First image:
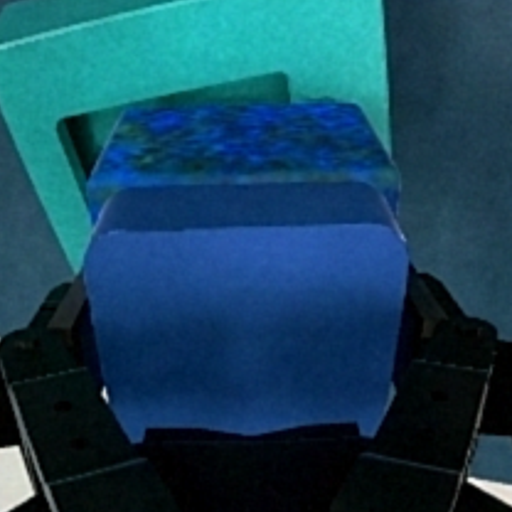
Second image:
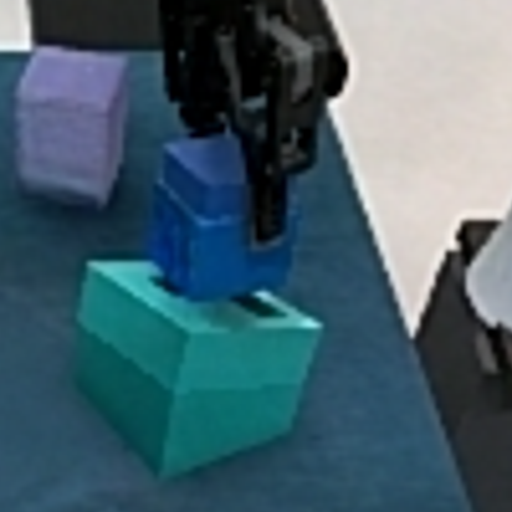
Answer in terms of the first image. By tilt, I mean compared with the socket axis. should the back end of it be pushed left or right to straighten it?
right
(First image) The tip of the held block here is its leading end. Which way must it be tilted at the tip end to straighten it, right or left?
left
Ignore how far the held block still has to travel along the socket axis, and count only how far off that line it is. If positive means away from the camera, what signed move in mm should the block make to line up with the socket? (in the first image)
-2.1 mm
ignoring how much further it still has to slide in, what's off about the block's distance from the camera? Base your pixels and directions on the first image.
it's too far
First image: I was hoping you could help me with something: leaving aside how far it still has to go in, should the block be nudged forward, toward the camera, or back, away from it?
forward
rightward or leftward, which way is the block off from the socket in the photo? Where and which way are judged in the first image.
rightward
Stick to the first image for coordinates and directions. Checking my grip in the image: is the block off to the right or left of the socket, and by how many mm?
Right, 13.1 mm
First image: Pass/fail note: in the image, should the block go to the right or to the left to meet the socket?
To the left
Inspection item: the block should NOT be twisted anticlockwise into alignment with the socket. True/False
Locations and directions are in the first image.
False
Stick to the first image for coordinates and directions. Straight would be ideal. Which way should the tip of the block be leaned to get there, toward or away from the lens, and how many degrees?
Toward the lens, 12°
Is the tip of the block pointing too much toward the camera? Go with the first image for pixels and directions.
No
